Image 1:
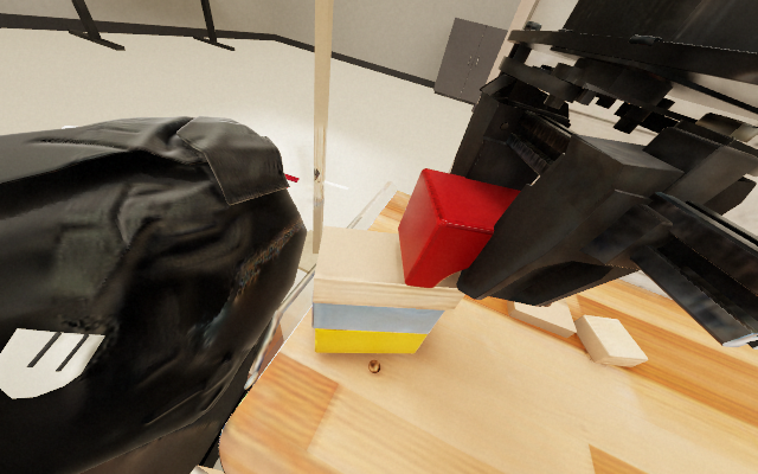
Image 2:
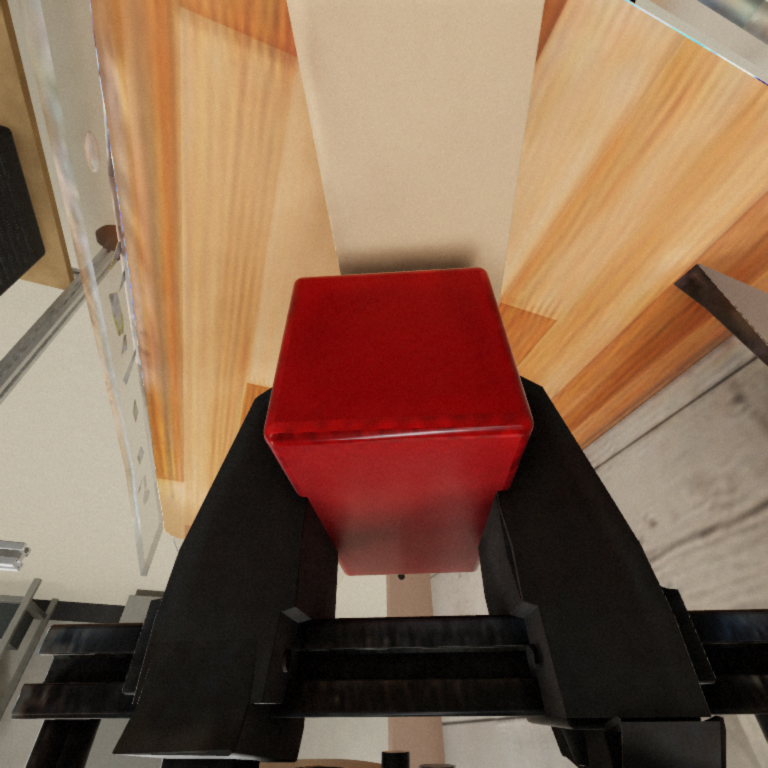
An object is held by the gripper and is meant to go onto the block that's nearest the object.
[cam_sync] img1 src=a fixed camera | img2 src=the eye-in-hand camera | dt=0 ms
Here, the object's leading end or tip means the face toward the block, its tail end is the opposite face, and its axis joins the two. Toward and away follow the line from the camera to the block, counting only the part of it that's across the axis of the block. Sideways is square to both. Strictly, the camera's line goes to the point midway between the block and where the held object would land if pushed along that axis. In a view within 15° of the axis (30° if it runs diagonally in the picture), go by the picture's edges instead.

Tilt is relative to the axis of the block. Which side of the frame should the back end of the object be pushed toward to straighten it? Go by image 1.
Left

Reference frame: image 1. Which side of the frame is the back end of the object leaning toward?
Right

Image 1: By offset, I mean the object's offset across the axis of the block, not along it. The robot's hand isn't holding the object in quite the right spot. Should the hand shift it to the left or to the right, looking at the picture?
It should shift it to the left.
